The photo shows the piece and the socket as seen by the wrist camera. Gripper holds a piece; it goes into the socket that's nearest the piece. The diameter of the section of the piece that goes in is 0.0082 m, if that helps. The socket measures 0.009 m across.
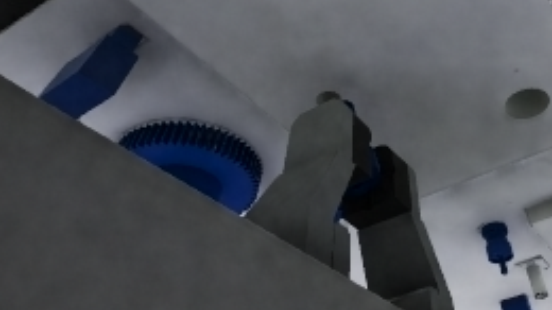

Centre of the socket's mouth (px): [328, 100]
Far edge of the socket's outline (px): [328, 109]

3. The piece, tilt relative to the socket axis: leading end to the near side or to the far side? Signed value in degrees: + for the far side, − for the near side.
+8
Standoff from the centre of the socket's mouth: 6.6 mm
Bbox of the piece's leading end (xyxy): [330, 100, 353, 119]
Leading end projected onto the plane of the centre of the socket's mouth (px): [343, 94]
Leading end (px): [342, 109]
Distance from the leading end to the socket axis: 5.9 mm
